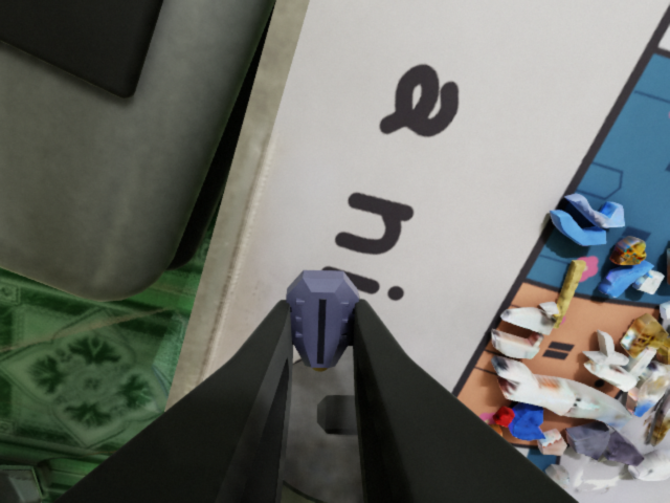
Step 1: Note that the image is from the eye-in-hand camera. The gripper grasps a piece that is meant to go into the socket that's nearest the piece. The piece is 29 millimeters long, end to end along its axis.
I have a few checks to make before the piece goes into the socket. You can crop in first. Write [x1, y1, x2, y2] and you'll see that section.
[180, 200, 450, 470]
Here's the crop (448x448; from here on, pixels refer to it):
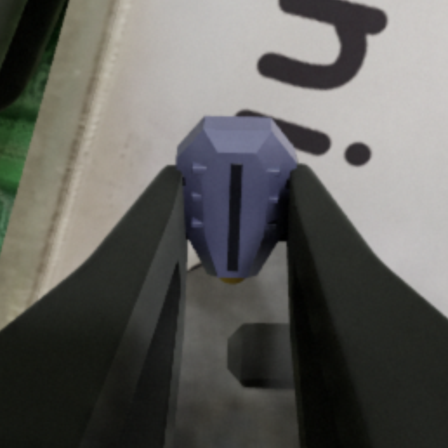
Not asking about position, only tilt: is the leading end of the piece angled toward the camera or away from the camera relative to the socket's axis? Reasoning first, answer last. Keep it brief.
If it were straight, the piece would be seen about 52° from end-on
It's seen about 49° from end-on
Its rear end leans 52 - 49 = 3° toward the camera, so its leading end points away from the camera
=> Away
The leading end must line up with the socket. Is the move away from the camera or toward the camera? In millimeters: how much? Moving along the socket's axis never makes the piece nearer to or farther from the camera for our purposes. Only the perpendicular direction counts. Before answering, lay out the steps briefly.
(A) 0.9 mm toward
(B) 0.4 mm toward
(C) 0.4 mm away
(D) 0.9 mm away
Leading end at (232, 274), socket at (291, 354)
Gap along the axis ≈ 17.1 mm
Pushed straight in, it lands at (228, 353)
Its miss has a component of 3.7 px toward the camera
Scale that way ≈ 4.22 px/mm
Offset = 3.7 / 4.22 = 0.9 mm
=> D
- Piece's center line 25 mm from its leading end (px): (236, 144)
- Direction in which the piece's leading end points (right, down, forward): [-0.04, 0.89, 0.45]
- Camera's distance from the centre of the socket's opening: 13.7 cm
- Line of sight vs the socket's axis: 46 degrees
